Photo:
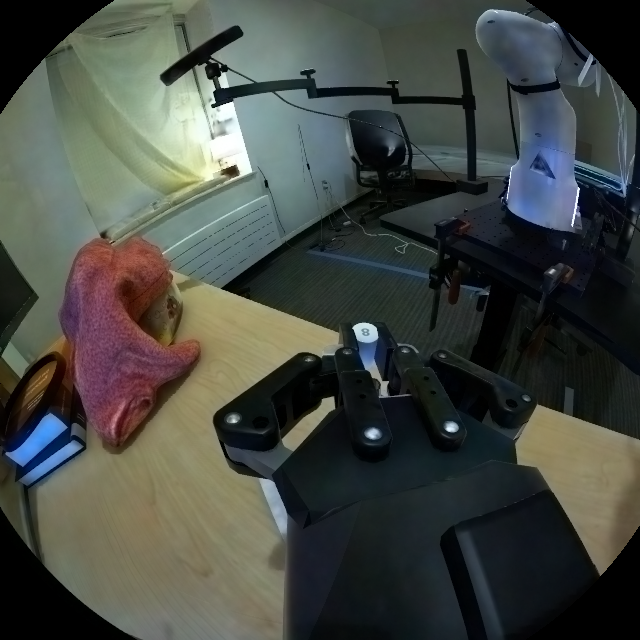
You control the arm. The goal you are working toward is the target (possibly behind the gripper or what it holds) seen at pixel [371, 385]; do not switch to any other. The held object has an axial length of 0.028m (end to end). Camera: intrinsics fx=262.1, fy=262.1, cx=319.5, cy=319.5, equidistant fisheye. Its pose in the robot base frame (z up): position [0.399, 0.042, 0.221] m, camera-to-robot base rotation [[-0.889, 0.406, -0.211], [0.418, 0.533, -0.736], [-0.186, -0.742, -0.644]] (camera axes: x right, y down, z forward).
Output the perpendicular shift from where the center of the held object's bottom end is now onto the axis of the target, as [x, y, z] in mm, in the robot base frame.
[-1.9, 9.8, 0.0]
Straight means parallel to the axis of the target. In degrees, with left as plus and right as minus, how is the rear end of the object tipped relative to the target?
-11.6°
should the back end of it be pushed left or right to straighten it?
left
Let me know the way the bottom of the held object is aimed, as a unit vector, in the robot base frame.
[0.16, -0.12, -0.98]
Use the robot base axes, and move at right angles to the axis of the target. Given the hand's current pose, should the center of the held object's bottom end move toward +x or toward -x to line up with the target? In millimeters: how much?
1.9 mm -x
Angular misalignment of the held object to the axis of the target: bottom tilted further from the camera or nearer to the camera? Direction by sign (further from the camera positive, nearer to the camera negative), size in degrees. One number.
2.0
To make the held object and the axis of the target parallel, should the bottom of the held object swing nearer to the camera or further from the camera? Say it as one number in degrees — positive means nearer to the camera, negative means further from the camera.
2.0
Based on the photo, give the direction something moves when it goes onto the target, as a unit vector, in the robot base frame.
[0.00, 0.00, -1.00]
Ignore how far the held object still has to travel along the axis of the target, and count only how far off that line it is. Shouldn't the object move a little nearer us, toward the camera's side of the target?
Yes
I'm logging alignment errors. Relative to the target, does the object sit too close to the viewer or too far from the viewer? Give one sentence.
It sits too far from the viewer.
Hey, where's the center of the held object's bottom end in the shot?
(359, 360)
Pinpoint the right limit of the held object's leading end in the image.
(372, 360)
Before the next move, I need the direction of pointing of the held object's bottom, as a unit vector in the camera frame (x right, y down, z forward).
[-0.01, 0.73, 0.69]
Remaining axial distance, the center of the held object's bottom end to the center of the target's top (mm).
19.3 mm
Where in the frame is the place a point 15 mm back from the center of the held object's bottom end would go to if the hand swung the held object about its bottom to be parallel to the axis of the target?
(358, 345)
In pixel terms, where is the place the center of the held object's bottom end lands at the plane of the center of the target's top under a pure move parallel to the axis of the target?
(361, 377)
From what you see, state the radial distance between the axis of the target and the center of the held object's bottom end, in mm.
10.0
